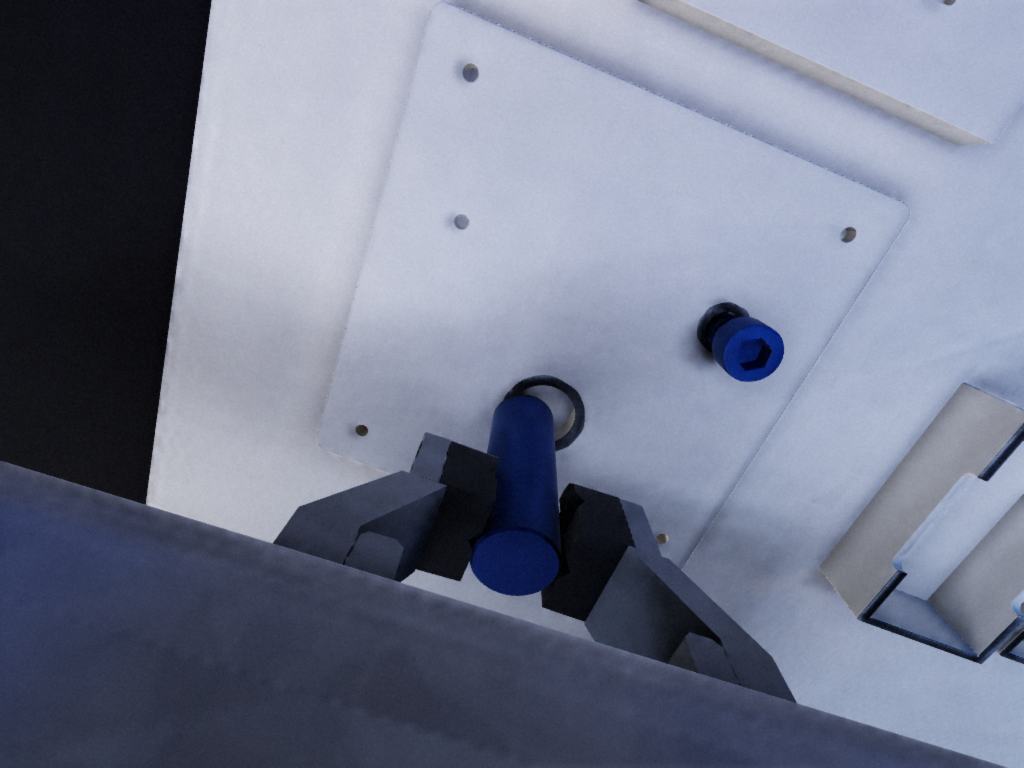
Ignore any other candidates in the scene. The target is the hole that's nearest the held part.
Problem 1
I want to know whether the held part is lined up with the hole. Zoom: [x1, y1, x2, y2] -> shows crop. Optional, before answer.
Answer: [420, 330, 660, 570]
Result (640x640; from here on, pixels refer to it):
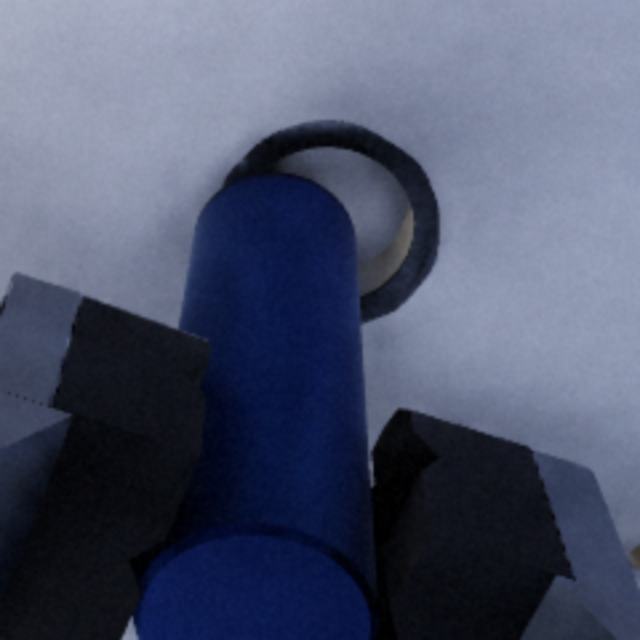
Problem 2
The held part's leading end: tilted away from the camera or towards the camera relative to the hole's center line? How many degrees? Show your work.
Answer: Leading end at [274, 242]
30 mm back along its center line: [264, 436]
If it were straight, that would be at [261, 411]
The difference has a component of 25.2 px away from the camera
At about 11.3 px/mm, that's 25.2 / 11.3 = 2.2 mm
Its back end leans asin(2.2 / 30) = 4° that way, so its leading end points towards the camera
So: 4 degrees towards
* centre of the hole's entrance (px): [327, 228]
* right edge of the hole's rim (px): [414, 231]
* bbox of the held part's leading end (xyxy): [193, 170, 355, 311]
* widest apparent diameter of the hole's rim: 174 px
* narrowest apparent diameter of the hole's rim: 157 px
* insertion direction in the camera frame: [0.05, -0.36, 0.93]
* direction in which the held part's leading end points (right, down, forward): [0.04, -0.43, 0.90]
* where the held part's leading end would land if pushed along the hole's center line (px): [275, 227]
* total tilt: 4 degrees
